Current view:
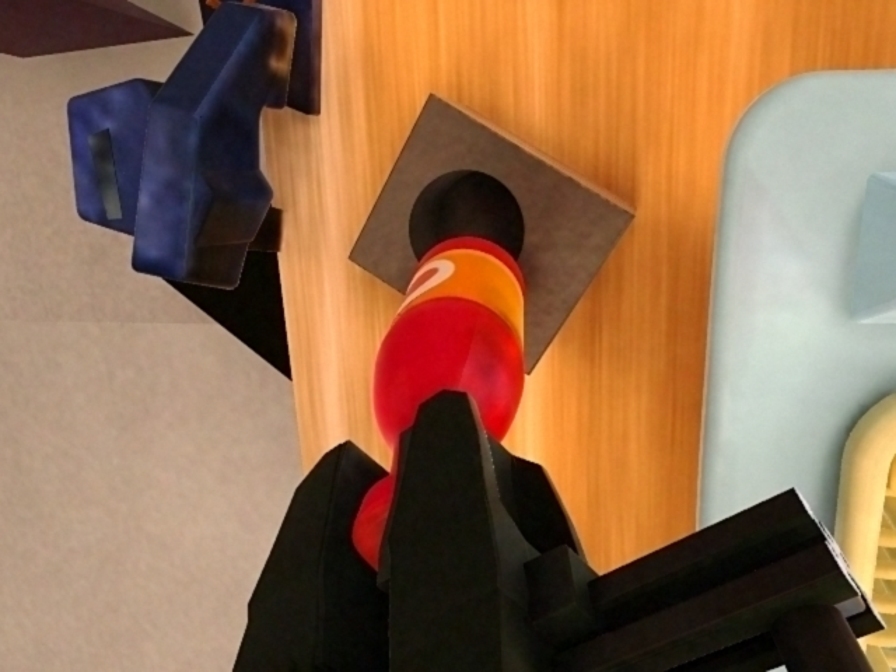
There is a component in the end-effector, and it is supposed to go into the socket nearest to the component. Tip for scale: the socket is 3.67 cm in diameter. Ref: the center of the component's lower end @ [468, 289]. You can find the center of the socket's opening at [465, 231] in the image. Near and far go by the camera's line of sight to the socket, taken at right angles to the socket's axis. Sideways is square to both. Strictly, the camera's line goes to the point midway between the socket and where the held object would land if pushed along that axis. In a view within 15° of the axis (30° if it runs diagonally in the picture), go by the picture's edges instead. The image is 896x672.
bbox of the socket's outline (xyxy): [408, 169, 524, 290]
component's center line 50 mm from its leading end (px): [451, 367]
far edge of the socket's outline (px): [415, 257]
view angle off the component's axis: 21°
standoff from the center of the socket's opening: 10.9 mm
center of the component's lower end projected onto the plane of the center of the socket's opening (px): [477, 283]
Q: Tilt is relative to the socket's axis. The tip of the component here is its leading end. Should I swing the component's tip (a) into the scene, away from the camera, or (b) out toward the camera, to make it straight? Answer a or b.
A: b
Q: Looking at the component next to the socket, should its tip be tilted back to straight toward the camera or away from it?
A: Its tip should be tilted back toward the camera.
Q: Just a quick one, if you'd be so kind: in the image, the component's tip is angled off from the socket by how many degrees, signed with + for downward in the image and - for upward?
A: -14°
